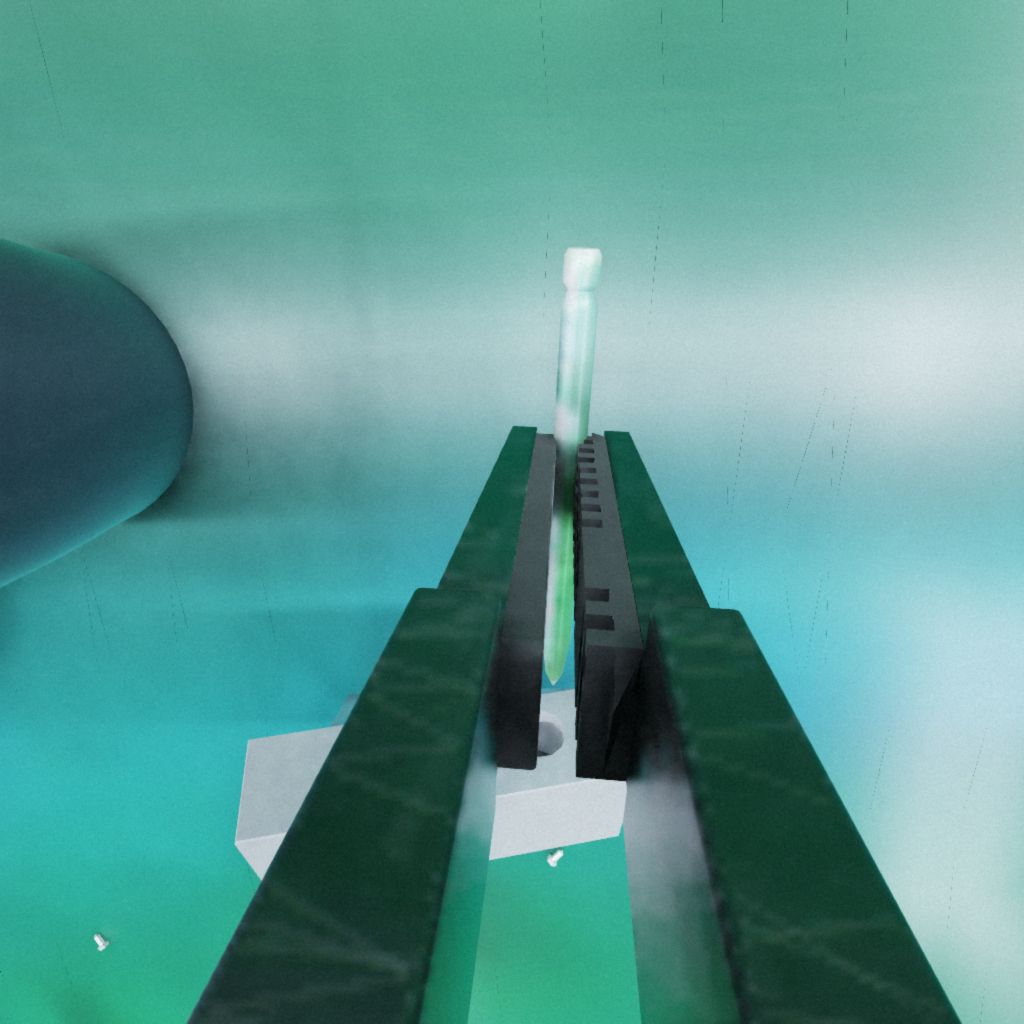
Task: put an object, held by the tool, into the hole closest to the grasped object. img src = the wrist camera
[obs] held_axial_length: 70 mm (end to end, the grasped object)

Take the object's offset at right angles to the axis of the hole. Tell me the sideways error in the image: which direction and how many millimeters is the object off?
Right, 1.6 mm
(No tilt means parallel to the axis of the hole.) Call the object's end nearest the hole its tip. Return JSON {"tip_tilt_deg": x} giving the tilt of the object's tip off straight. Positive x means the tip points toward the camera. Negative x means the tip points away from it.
{"tip_tilt_deg": 17}
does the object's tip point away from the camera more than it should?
no
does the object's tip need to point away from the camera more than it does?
yes
